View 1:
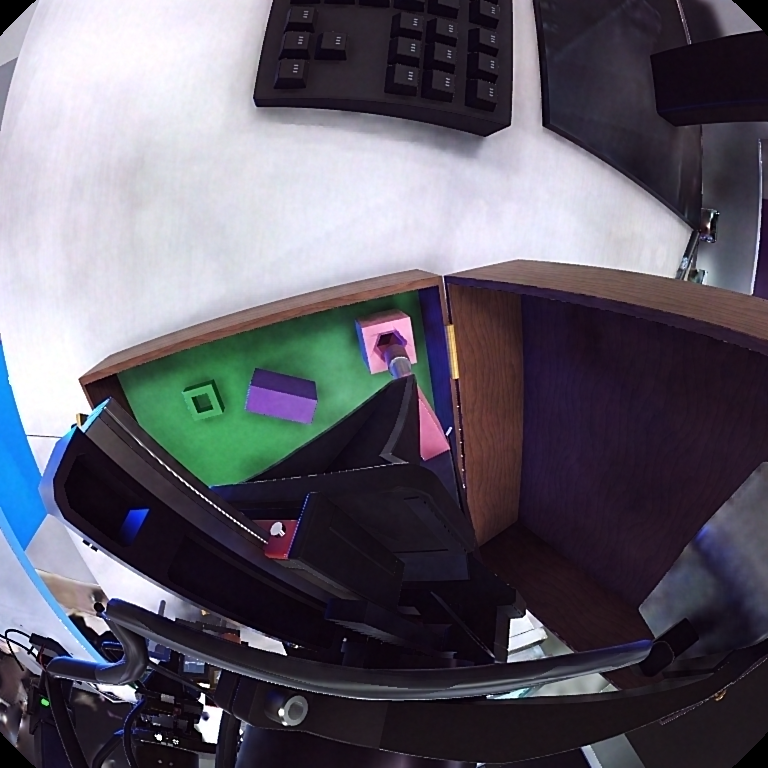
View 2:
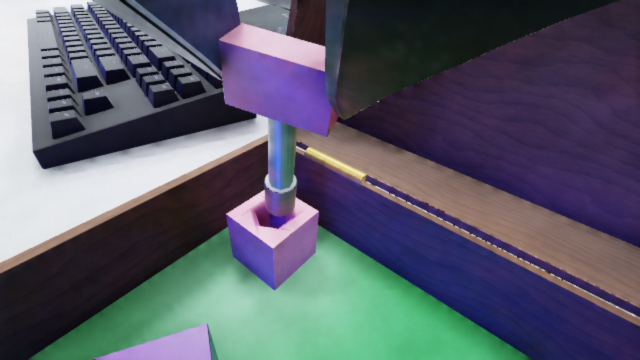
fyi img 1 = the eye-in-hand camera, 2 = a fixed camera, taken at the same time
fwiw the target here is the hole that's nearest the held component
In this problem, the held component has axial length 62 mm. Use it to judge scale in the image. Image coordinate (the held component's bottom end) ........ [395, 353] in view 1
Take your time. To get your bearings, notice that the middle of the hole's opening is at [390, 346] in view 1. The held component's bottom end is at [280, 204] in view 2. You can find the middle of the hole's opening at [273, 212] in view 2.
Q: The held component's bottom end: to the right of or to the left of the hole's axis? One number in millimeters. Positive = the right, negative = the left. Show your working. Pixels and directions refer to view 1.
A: Leading end at [395, 353], hole at [390, 346]
Gap along the axis ≈ 5.4 mm
Pushed straight in, it lands at [392, 350]
Its miss has a component of 2.7 px to the right
Scale that way ≈ 1.85 px/mm
Offset = 2.7 / 1.85 = 1.5 mm
Final answer: 1.5
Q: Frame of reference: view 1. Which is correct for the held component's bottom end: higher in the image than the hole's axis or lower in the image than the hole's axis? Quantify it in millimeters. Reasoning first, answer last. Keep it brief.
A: Leading end at [395, 353], hole at [390, 346]
Gap along the axis ≈ 5.4 mm
Pushed straight in, it lands at [392, 350]
Its miss has a component of 5.0 px toward the bottom of the picture
Scale that way ≈ 1.81 px/mm
Offset = 5.0 / 1.81 = 2.8 mm
Final answer: 2.8 mm lower
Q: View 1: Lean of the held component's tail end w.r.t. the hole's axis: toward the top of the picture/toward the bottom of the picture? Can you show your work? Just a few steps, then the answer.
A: Leading end at [395, 353]
50 mm back along its center line: [416, 413]
If it were straight, that would be at [427, 392]
The difference has a component of 20.1 px toward the bottom of the picture
At about 2.29 px/mm, that's 20.1 / 2.29 = 8.8 mm
Its tail end leans asin(8.8 / 50) = 10° that way, so its leading end points toward the top of the picture
Final answer: Down
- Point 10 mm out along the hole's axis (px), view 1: [394, 351]
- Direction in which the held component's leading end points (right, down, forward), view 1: [-0.14, -0.54, 0.83]
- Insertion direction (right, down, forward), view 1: [-0.22, -0.38, 0.90]
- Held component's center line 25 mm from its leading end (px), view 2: [281, 158]
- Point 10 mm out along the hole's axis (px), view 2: [272, 193]
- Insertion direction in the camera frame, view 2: [-0.06, 0.79, 0.61]
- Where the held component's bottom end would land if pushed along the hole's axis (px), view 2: [280, 214]
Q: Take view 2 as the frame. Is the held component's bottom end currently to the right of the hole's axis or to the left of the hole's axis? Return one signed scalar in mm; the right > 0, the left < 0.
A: 2.7
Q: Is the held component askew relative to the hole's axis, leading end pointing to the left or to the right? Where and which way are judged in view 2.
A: Left
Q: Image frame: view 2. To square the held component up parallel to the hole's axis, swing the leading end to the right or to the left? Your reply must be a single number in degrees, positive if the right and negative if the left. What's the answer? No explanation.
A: 2
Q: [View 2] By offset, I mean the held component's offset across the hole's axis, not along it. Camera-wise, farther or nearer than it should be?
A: Nearer
